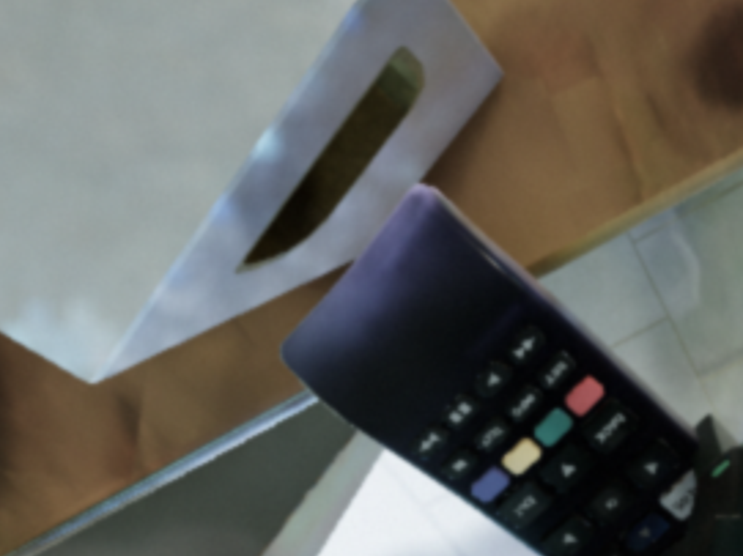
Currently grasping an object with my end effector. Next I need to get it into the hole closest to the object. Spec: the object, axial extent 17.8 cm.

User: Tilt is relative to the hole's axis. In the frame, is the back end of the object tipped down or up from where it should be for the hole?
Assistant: down

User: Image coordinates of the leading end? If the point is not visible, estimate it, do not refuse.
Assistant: (351, 261)

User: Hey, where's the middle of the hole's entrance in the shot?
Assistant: (342, 167)

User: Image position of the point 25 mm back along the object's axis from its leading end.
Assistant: (458, 350)

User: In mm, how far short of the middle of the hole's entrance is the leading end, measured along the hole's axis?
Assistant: 11.4 mm

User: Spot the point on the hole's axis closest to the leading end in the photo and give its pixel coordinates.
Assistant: (395, 213)

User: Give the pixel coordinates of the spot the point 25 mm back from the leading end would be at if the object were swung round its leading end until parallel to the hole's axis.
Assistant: (460, 347)

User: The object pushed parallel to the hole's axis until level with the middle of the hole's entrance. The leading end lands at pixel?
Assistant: (295, 217)
